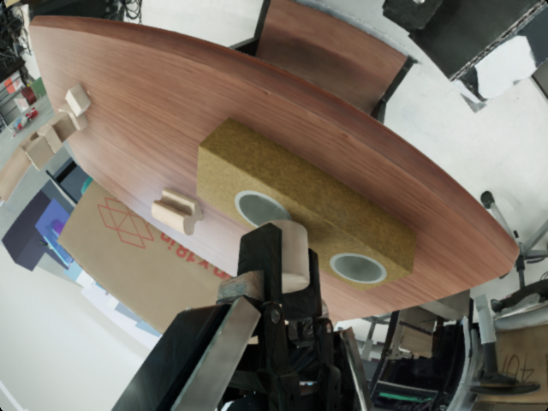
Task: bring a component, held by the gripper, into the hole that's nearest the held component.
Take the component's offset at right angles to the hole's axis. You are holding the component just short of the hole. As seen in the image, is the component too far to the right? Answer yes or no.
Yes
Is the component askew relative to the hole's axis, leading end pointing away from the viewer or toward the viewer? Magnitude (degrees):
8 degrees away
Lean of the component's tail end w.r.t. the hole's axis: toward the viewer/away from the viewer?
toward
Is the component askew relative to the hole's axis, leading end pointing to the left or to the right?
left
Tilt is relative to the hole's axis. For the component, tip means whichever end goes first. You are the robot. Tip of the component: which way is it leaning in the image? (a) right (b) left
b
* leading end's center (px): (281, 234)
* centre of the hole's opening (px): (262, 214)
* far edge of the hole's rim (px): (257, 225)
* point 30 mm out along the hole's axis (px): (236, 256)
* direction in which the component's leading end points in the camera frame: [0.02, -0.78, 0.63]
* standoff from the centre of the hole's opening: 6.6 mm
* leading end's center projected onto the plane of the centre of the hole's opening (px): (285, 224)
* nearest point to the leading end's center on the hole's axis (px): (257, 222)
